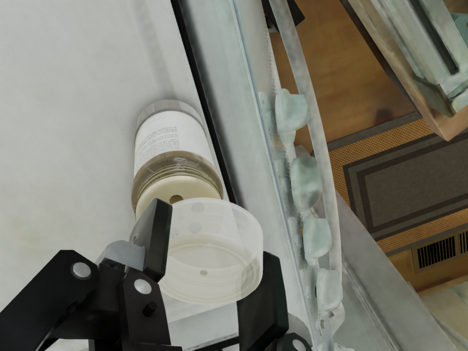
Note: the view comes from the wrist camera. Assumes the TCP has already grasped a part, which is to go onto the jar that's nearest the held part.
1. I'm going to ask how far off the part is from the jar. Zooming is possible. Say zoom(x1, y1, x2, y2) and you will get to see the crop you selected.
zoom(120, 100, 320, 300)
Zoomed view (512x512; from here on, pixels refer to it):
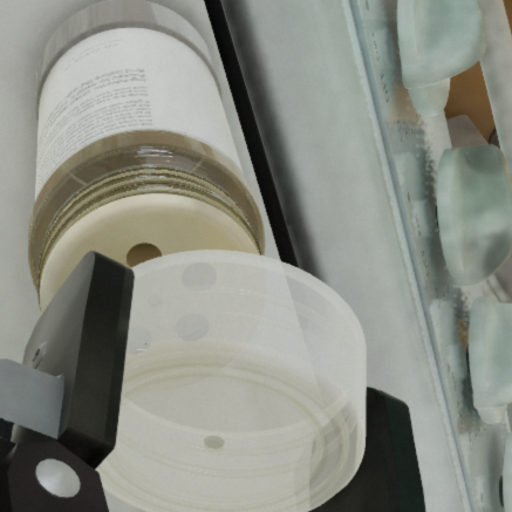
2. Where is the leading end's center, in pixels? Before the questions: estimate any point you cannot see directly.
[224, 349]
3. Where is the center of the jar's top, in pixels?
[155, 301]
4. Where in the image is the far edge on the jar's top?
[171, 393]
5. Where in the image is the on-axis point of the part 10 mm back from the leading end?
[218, 400]
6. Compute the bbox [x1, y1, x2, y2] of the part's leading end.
[83, 248, 366, 435]
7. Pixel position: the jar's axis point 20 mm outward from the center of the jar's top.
[163, 366]
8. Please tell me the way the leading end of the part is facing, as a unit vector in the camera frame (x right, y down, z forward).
[0.05, -0.67, 0.74]
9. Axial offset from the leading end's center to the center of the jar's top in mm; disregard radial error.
25.7 mm
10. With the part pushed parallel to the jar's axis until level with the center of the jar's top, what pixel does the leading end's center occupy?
[207, 267]
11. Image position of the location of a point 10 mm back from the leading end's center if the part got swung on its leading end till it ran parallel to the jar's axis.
[232, 386]
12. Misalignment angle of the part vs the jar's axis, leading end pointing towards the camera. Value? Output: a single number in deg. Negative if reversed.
15
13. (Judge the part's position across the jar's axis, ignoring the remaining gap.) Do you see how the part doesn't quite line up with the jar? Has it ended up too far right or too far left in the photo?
It's ended up too far right.
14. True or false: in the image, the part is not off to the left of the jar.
True
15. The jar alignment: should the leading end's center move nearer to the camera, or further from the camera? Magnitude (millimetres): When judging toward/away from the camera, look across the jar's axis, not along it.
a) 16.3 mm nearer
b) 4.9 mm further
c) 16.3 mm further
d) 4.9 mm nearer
b
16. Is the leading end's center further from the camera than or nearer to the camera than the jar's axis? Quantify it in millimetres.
nearer, 4.9 mm
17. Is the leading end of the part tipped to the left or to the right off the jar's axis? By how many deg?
right, 13°
